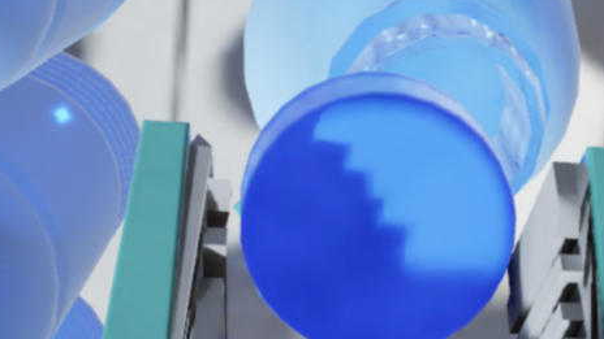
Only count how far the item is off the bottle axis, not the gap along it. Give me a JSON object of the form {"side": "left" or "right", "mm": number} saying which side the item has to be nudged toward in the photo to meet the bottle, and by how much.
{"side": "right", "mm": 9.9}
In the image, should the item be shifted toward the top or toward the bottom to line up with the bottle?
Toward the top
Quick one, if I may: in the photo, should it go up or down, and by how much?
Up, 4.2 mm
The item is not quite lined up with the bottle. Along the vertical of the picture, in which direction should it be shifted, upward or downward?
Upward
